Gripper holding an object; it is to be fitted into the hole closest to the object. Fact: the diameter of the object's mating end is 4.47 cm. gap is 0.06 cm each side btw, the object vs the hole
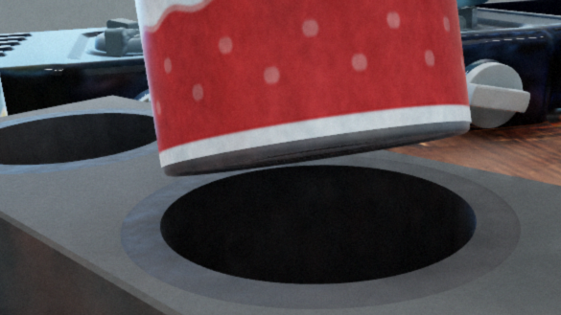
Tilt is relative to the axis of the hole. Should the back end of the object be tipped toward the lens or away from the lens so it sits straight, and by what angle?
Toward the lens, 19°

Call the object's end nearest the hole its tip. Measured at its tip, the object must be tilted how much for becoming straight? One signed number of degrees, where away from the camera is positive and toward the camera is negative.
+19°

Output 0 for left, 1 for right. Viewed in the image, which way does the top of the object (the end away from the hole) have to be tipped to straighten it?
1

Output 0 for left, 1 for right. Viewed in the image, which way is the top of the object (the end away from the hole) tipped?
0
